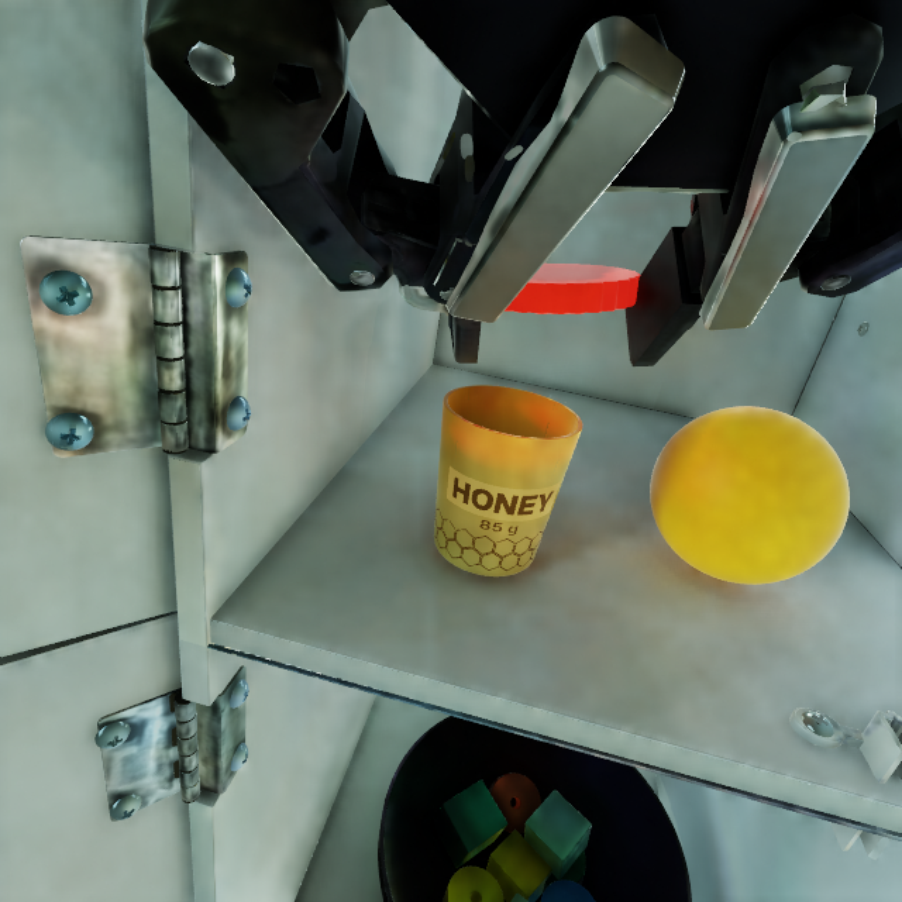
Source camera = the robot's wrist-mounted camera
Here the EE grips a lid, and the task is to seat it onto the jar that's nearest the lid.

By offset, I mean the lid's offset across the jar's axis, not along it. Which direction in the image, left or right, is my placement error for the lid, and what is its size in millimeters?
Right, 3.9 mm

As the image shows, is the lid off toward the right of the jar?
Yes

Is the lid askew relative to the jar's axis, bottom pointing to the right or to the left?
right

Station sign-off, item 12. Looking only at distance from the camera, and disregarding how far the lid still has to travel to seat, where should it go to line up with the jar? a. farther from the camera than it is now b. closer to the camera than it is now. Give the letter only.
b

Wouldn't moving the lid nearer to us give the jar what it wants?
Yes

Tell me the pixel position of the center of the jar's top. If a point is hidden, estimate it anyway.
[512, 409]

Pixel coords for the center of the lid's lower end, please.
[550, 298]

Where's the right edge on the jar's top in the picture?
[583, 424]

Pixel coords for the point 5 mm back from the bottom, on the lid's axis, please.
[551, 281]

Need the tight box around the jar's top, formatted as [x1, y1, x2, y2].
[443, 384, 583, 439]

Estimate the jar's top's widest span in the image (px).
142 px

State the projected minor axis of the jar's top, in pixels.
48 px

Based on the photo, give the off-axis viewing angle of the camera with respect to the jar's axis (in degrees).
70 deg

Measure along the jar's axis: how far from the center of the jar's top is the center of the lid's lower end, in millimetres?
35.3 mm

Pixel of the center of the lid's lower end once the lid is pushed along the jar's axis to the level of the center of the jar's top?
[525, 408]

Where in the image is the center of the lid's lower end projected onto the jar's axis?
[536, 298]

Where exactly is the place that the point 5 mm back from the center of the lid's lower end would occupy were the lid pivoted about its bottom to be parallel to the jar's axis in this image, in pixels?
[554, 281]
